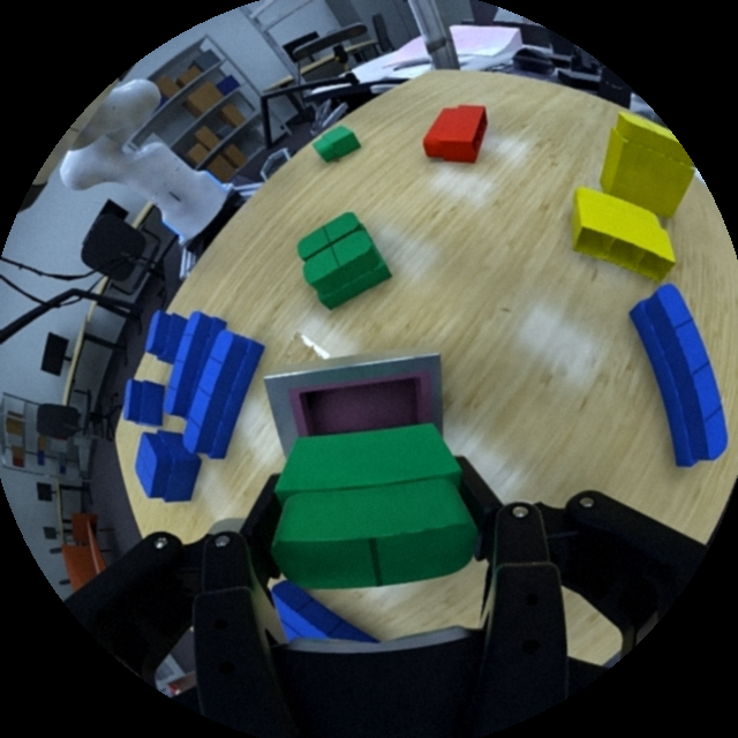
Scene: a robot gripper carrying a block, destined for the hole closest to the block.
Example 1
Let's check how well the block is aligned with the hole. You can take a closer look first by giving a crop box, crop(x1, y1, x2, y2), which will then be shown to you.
crop(280, 240, 620, 580)
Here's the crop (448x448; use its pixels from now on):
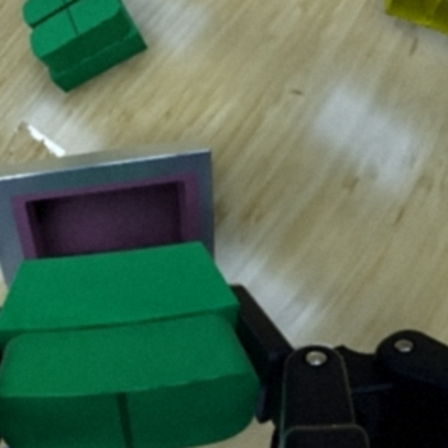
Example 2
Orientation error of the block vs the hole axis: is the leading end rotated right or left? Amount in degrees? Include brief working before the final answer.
Leading end at [115, 290]
50 mm back along its center line: [124, 400]
If it were straight, that would be at [126, 402]
The difference has a component of 1.6 px left
At about 4.25 px/mm, that's 1.6 / 4.25 = 0.4 mm
Its back end leans asin(0.4 / 50) = 0° that way
Answer: 0°
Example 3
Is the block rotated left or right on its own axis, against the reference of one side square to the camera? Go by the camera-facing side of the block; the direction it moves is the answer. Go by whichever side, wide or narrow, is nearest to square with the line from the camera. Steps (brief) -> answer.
Across its leading end, its midline runs from [29, 297] to [202, 278]
Square to the camera, that would run from [28, 294] to [202, 282]
So it's rolled about 2° left
Answer: Left
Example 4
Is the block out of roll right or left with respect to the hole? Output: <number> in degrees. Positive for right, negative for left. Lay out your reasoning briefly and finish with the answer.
Across its leading end, its midline runs from [29, 297] to [202, 278]
Matched to the hole, that would run from [29, 299] to [202, 277]
So it's rolled about 1° right
Answer: 1
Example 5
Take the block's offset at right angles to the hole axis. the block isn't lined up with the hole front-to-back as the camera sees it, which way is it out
back, away from the camera
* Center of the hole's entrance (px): [109, 228]
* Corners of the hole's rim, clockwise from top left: [24, 201], [184, 179], [188, 251], [40, 271]
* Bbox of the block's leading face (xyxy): [19, 240, 202, 330]
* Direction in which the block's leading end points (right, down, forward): [-0.04, -0.23, 0.97]
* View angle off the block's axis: 33°
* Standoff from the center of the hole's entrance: 24.7 mm
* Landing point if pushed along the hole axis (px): [112, 257]
